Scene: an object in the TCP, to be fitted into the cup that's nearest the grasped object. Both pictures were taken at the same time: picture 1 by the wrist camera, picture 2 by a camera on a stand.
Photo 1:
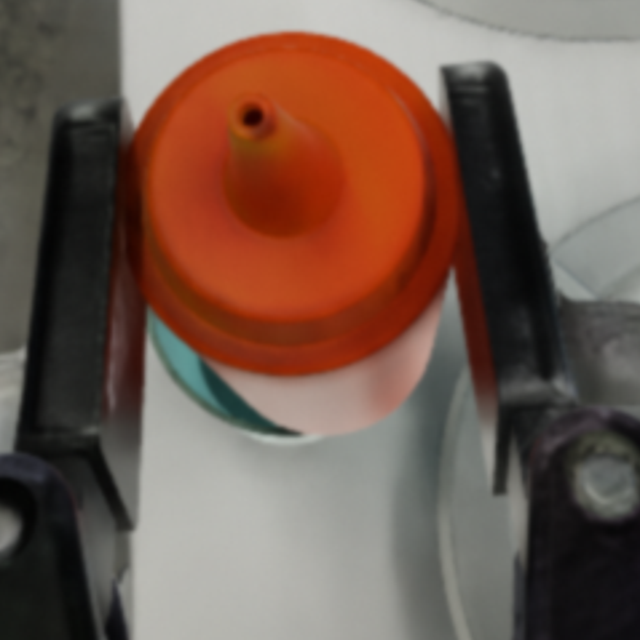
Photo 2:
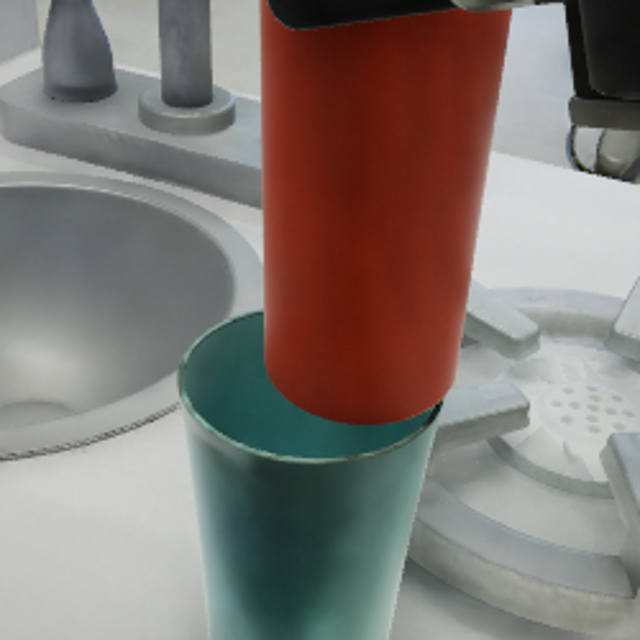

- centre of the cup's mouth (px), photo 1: (289, 277)
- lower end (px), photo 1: (324, 318)
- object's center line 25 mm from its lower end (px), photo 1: (317, 291)
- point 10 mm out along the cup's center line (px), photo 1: (289, 264)
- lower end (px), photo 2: (360, 363)
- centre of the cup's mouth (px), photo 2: (312, 375)
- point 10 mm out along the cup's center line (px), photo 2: (314, 328)
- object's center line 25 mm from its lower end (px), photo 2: (368, 243)
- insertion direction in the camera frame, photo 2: [-0.06, 0.80, 0.59]
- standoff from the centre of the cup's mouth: 2.0 mm
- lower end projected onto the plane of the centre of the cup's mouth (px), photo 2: (359, 372)
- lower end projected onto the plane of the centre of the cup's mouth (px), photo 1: (324, 320)
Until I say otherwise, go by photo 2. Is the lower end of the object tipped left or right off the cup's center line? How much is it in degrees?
1° right
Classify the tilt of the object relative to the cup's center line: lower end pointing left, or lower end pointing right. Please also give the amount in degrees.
1° right
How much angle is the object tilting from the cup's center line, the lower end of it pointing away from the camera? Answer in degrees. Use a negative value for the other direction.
4
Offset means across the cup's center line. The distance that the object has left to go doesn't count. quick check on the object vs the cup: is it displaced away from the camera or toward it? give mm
away from the camera, 2.0 mm
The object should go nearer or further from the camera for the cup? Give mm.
Nearer, 2.0 mm.
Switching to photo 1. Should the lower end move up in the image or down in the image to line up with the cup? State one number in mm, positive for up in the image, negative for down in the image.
6.7
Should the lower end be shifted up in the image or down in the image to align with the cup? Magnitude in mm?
6.7 mm up
